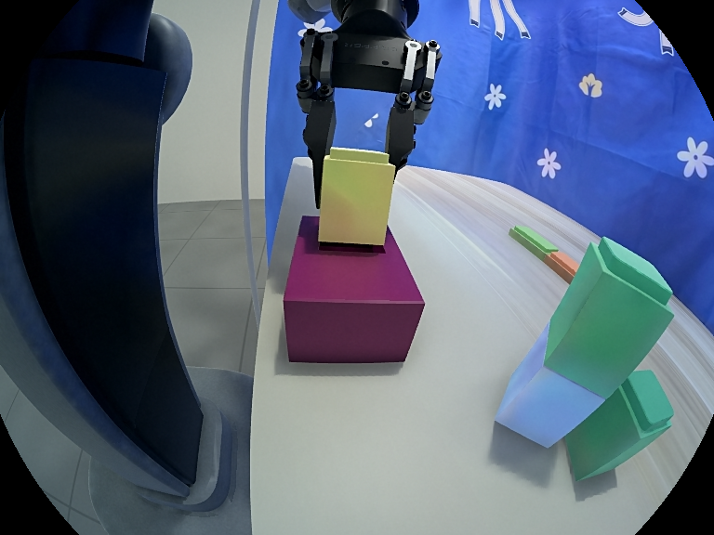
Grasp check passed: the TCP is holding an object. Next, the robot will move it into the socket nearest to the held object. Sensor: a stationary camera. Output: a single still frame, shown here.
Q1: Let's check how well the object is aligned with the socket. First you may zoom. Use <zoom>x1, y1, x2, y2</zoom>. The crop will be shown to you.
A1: <zoom>230, 90, 420, 280</zoom>
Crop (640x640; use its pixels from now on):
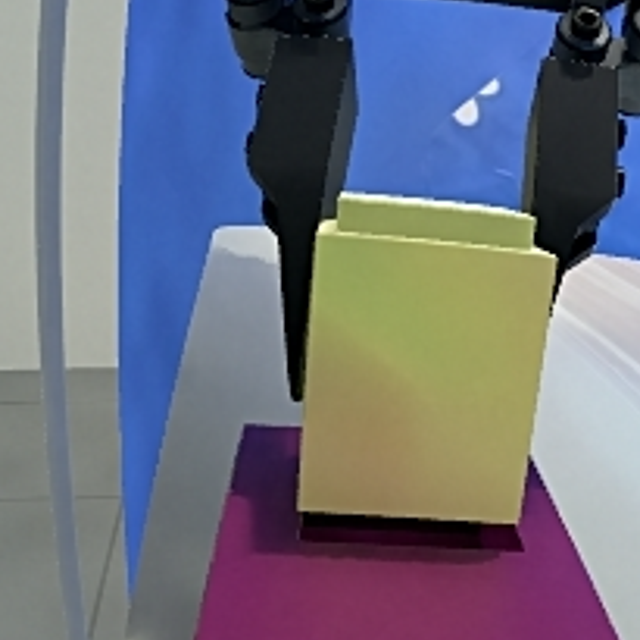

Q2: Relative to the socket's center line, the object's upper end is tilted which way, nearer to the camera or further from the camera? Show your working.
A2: If it were straight, the object would be seen about 66° from end-on
It's seen about 71° from end-on
Its upper end leans 71 - 66 = 5° further from the camera, so its leading end points nearer to the camera
Final answer: further

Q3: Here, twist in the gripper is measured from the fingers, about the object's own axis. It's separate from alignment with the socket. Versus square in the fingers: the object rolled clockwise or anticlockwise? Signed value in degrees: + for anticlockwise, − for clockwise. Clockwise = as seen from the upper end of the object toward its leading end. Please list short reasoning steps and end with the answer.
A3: Across its leading end, its midline runs from (301, 473) to (500, 486)
Square in the fingers, that would run from (302, 469) to (502, 491)
So it's rolled about 7° anticlockwise
Final answer: +7

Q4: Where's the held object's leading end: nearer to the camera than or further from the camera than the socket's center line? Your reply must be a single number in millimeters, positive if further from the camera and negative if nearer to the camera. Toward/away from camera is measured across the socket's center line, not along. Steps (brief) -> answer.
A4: Leading end at (402, 480), socket at (405, 496)
Gap along the axis ≈ 2.8 mm
Pushed straight in, it lands at (400, 495)
Its miss has a component of 0.4 px nearer to the camera
Scale that way ≈ 2.71 px/mm
Offset = 0.4 / 2.71 = 0.1 mm
Final answer: -0.1

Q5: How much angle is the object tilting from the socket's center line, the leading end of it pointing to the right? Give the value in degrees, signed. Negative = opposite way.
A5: 0
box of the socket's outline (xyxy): [298, 450, 525, 551]
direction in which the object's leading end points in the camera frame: [-0.10, 0.89, 0.45]
